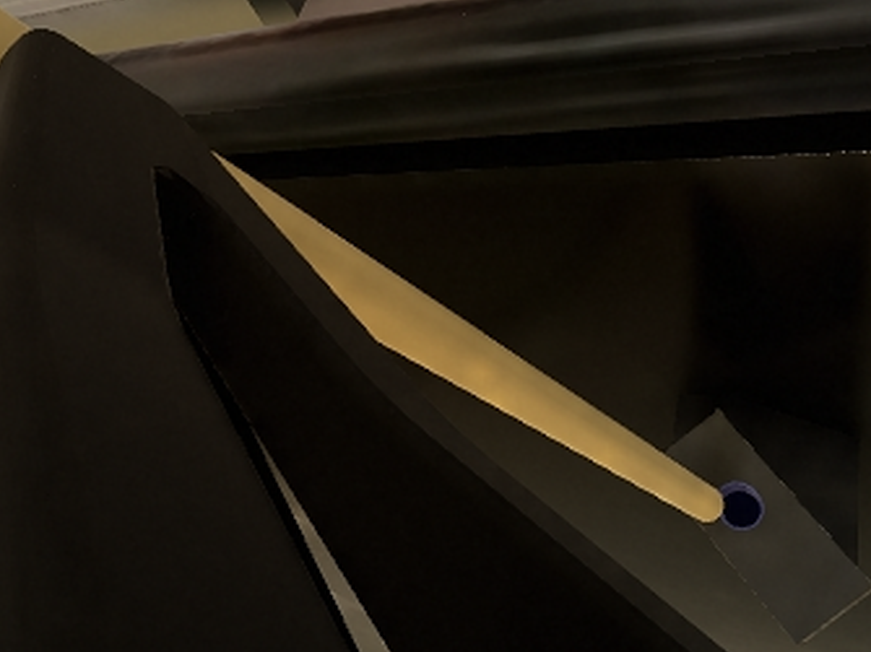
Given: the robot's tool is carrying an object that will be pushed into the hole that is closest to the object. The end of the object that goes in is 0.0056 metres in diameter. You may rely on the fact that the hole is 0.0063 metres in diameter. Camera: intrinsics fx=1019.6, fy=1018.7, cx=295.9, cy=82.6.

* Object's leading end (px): (708, 504)
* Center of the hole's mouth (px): (739, 505)
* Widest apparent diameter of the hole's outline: 47 px
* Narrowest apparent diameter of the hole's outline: 40 px
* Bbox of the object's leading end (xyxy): [691, 487, 725, 523]
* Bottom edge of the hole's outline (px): (742, 527)
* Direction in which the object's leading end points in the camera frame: [0.62, 0.48, 0.61]
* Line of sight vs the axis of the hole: 2 degrees
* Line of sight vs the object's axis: 23 degrees
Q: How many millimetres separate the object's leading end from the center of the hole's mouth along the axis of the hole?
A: Can't tell exactly when looking along the axis: roughly 0 to 10 mm. A look from the side would settle it.
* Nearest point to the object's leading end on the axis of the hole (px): (738, 504)
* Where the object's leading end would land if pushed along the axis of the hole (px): (709, 506)
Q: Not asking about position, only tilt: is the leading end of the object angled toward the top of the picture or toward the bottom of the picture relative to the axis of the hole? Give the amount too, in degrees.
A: 10 degrees down
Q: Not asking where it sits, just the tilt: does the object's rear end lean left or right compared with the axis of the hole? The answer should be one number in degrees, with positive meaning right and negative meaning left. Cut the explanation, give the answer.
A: -16
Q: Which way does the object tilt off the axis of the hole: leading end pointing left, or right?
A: Right
